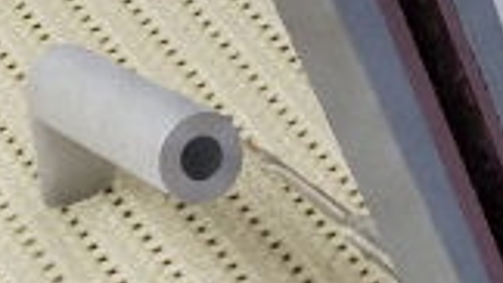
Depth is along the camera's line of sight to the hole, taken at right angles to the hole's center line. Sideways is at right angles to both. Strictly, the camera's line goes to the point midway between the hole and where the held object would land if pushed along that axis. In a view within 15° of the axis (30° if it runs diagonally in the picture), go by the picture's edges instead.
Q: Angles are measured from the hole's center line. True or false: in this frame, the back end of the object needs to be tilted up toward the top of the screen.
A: True
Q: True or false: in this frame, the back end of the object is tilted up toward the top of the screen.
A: False
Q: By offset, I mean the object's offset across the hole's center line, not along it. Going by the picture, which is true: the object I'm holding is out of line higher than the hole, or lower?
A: higher
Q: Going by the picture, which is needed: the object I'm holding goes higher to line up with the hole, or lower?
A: lower
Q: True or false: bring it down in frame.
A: True
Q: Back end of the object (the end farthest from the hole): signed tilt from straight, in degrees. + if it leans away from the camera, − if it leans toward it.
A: 7°
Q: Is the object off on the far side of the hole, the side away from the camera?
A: No
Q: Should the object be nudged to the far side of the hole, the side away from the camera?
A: Yes
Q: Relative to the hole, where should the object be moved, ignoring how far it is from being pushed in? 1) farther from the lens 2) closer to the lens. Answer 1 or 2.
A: 1
